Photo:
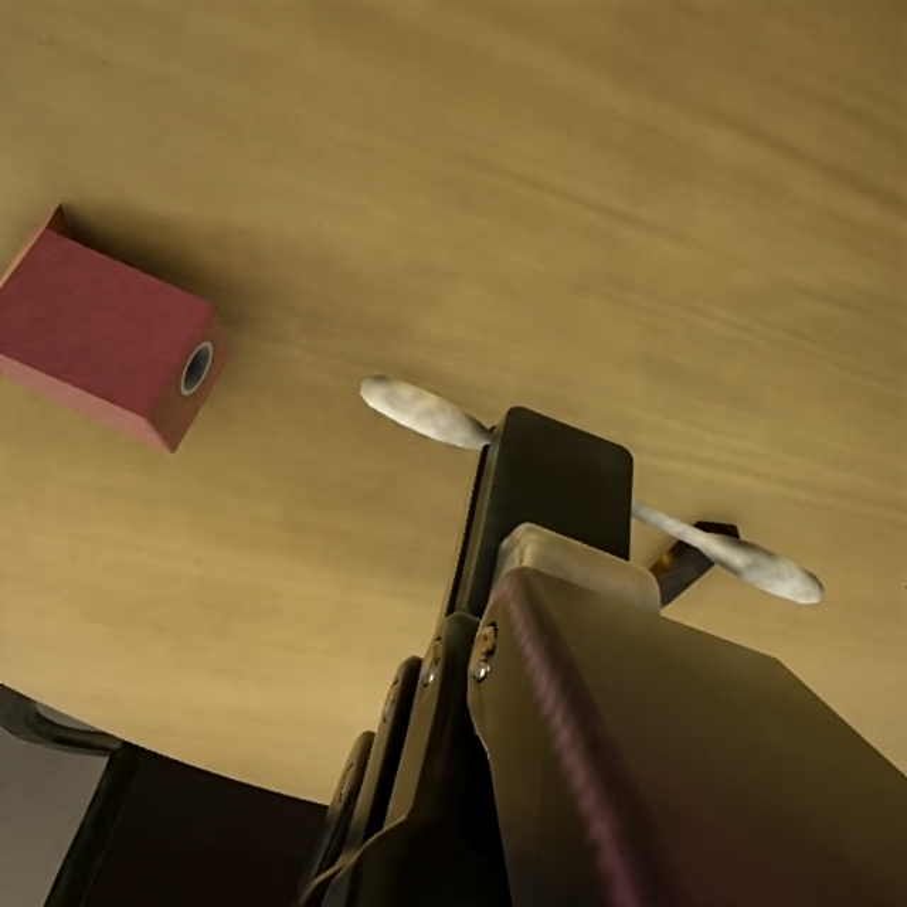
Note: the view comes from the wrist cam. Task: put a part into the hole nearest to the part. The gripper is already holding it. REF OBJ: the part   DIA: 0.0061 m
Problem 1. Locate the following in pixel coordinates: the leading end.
(361, 383)
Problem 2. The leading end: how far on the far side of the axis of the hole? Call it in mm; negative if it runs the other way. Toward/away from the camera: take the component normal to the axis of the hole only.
-5
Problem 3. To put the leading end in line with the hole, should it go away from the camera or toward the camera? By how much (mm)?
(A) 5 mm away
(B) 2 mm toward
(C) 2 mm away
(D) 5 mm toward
A
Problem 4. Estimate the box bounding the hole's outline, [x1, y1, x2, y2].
[183, 346, 209, 390]
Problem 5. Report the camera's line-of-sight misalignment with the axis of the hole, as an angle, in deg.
70.4°
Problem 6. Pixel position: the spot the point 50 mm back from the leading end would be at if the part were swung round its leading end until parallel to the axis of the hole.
(656, 516)
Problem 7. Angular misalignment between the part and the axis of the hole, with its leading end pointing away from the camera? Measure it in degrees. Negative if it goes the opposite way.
-3.8
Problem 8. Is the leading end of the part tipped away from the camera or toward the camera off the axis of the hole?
Toward
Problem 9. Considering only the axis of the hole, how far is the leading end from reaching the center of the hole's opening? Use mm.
26 mm
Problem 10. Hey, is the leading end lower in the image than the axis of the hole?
No
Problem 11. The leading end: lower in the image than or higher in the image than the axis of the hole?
Higher
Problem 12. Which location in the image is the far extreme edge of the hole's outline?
(205, 371)
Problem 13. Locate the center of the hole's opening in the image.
(196, 368)
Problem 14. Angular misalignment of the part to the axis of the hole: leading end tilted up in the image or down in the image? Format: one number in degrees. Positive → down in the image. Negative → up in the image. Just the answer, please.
-0.4
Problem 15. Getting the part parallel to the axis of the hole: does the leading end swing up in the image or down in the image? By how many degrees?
Down, 0.4°
